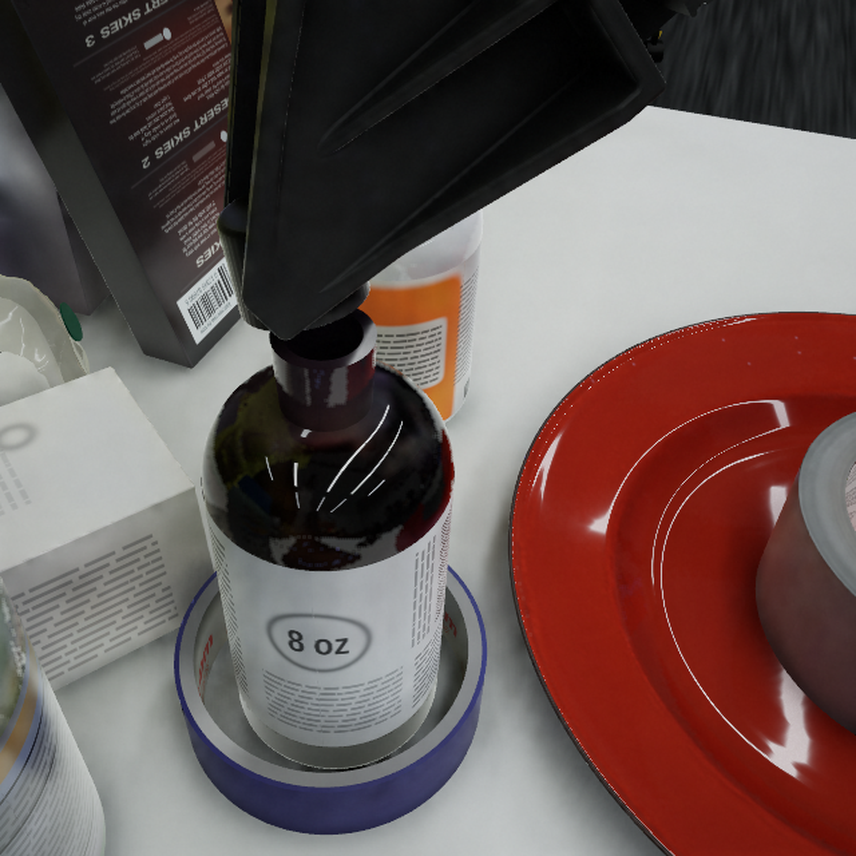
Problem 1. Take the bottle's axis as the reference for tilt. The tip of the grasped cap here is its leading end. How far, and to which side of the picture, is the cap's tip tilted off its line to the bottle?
9.5° to the right

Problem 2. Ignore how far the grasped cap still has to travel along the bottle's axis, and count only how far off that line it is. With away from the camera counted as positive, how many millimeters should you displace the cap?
-3 mm

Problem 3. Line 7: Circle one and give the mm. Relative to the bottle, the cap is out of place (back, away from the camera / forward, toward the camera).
Back, away from the camera, 3 mm

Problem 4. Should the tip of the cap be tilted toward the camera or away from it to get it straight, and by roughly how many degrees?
Away from the camera, 10.7°

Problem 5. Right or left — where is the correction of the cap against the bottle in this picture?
Right

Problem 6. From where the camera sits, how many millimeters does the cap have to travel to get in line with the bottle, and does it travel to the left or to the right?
3 mm, to the right
